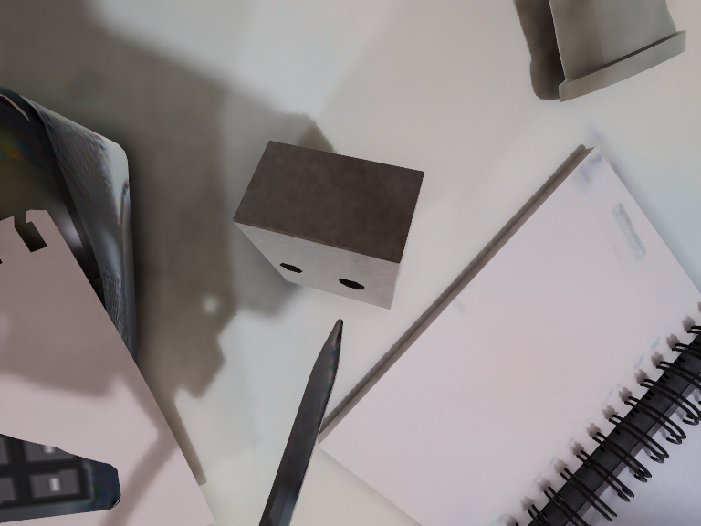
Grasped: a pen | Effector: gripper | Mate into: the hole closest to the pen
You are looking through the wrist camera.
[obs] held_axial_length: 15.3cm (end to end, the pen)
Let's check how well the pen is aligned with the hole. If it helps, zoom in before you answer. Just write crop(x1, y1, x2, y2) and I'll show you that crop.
crop(260, 250, 420, 410)
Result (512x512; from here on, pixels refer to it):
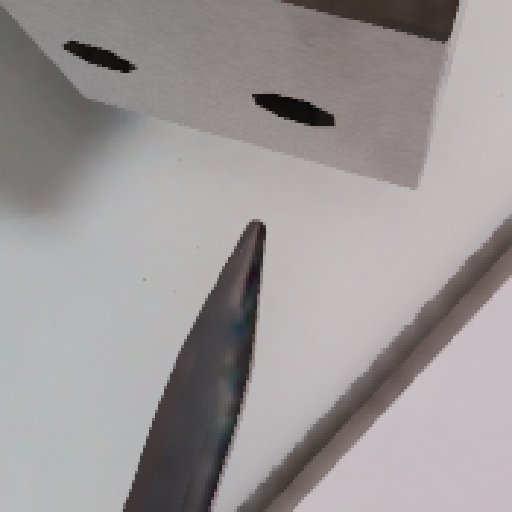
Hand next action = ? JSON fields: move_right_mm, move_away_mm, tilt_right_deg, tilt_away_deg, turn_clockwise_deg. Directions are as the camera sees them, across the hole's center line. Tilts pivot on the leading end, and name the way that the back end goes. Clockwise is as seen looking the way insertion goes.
{"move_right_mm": 0.0, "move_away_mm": 3.5, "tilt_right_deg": 0, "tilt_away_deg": -2, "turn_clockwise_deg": 0}
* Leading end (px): [259, 220]
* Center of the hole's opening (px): [293, 110]
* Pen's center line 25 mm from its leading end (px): [174, 496]
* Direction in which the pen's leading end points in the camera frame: [0.29, -0.92, 0.27]
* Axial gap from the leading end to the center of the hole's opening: 12.1 mm
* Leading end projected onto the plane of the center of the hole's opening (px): [296, 101]
